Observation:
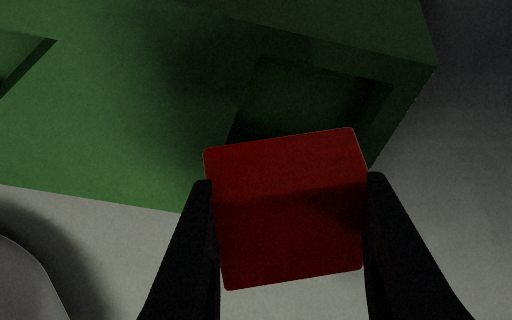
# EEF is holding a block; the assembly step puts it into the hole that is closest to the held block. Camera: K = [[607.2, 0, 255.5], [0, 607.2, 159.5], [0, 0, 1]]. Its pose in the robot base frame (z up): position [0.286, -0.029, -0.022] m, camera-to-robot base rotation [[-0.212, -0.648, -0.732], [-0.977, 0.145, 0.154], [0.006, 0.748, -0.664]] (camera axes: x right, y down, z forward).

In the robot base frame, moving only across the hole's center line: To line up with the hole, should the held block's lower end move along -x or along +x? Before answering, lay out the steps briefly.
Move right ≈ 6.6 mm, along [-0.12, -0.99, 0.00]
Move farther from the camera ≈ 3.5 mm, along [-0.99, 0.12, 0.00]
x: 6.6 × -0.12 + 3.5 × -0.99 = -4.3 mm
Final answer: -x

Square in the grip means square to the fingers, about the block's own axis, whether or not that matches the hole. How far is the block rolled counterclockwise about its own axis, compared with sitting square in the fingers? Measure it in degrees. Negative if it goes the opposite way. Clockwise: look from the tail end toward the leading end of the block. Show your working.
Across its leading end, its midline runs from [210, 196] to [349, 174]
Square in the fingers, that would run from [210, 195] to [349, 175]
So it's rolled about 1° counterclockwise
Final answer: 1

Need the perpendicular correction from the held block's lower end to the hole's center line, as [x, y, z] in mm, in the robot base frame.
[-4.3, -6.1, 0.0]

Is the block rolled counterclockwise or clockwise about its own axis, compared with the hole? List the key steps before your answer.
Across its leading end, its midline runs from [210, 196] to [349, 174]
Matched to the hole, that would run from [211, 180] to [344, 190]
So it's rolled about 20° counterclockwise
Final answer: counterclockwise

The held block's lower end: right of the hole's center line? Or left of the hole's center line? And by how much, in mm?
left, 6.6 mm

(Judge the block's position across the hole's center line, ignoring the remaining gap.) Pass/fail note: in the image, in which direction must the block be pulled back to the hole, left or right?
Right

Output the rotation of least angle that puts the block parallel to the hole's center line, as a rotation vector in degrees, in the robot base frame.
[-8, 0, 0]

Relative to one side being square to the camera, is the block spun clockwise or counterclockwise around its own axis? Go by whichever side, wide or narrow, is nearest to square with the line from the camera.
clockwise

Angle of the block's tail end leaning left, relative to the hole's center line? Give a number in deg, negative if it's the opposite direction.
-8

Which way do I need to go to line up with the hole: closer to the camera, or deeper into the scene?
Deeper into the scene.

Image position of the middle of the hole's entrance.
[304, 119]

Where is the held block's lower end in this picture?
[280, 185]

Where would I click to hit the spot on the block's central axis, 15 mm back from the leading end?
[292, 239]

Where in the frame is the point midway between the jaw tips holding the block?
[288, 191]

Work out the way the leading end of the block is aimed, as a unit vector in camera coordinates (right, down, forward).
[-0.15, -0.72, 0.68]

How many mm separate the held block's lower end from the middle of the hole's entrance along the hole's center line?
23.7 mm

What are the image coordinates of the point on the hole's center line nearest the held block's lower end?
[310, 193]

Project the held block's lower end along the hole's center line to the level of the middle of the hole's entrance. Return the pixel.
[277, 111]
